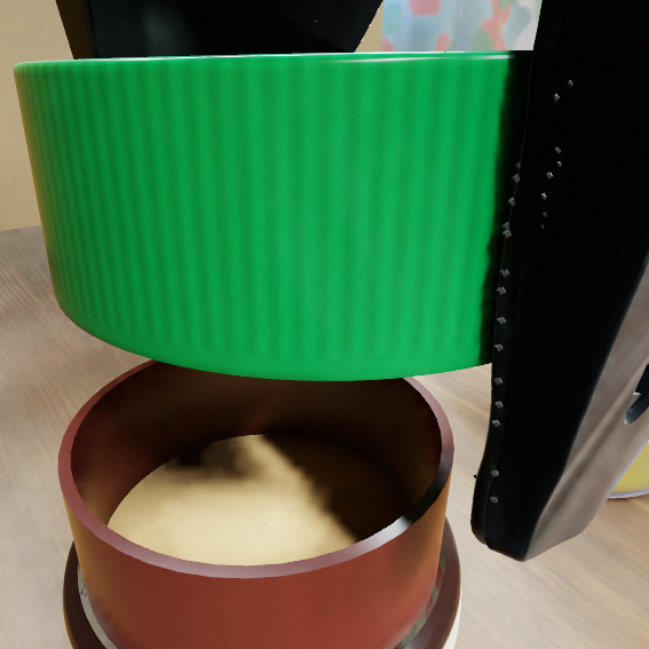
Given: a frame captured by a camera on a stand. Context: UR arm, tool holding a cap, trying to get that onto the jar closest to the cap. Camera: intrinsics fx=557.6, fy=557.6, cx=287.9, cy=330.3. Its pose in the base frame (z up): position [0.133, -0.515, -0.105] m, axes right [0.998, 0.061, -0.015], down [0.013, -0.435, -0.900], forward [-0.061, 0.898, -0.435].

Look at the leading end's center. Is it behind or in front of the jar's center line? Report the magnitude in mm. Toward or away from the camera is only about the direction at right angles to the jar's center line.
0 mm

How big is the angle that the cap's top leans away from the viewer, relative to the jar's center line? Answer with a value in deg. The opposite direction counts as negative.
1

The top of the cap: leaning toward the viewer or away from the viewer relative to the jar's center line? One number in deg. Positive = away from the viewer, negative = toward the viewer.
1

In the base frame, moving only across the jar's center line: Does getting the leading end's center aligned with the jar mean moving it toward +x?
No

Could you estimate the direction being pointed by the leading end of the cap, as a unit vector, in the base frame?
[0.00, -0.01, -1.00]

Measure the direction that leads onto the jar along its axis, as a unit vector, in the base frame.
[0.00, 0.00, -1.00]
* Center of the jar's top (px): (258, 420)
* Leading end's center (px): (319, 255)
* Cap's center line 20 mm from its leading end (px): (321, 96)
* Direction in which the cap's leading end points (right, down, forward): [0.02, 0.90, 0.43]
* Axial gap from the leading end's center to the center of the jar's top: 27 mm
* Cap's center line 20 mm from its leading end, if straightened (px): (321, 96)
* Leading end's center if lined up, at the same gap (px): (251, 257)
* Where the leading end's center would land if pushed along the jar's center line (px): (318, 417)
